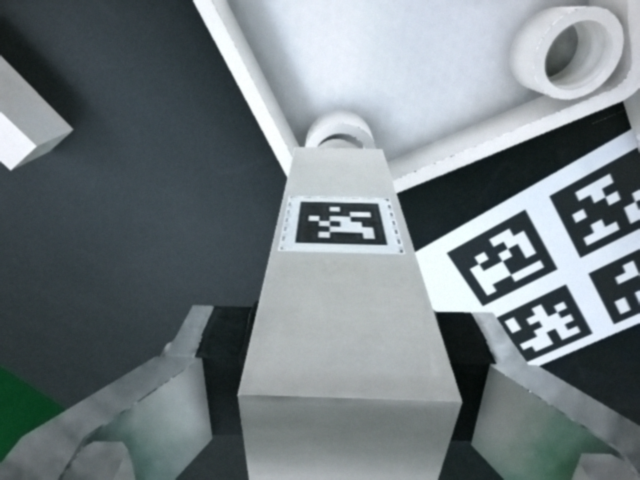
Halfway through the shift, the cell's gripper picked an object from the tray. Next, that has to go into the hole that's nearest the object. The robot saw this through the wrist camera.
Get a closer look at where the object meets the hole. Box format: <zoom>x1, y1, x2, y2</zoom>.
<zoom>270, 80, 470, 280</zoom>
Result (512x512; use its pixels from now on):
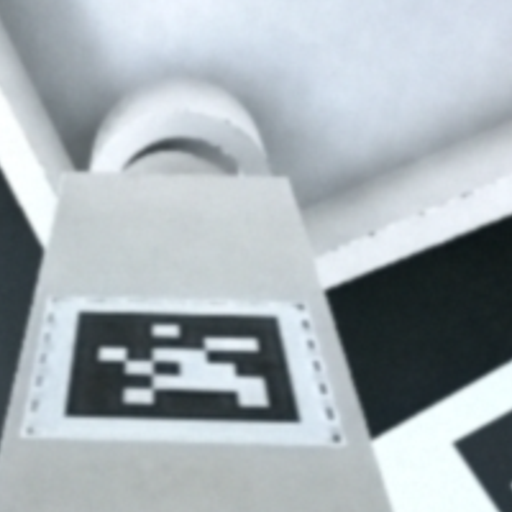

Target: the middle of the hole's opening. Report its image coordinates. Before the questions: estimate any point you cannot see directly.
(180, 208)

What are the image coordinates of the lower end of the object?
(169, 210)

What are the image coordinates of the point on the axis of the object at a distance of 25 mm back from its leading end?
(171, 274)

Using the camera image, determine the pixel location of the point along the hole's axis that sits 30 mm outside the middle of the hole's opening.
(184, 274)

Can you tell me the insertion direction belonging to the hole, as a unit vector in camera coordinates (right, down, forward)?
[0.02, -0.49, 0.87]

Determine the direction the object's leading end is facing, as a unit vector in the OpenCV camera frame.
[0.02, -0.53, 0.85]

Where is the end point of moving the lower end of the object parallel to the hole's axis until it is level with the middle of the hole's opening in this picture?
(168, 190)

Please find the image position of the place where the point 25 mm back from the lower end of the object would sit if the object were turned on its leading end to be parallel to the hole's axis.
(171, 267)

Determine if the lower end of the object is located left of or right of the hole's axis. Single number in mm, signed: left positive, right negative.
1.8

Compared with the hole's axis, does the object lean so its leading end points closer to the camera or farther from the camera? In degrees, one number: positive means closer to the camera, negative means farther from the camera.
2

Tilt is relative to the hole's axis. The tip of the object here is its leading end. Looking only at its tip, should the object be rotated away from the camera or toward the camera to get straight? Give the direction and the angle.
Away from the camera, 2°

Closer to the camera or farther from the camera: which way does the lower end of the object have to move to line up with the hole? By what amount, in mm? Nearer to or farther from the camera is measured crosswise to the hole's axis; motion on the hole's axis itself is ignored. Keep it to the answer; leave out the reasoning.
3.3 mm farther
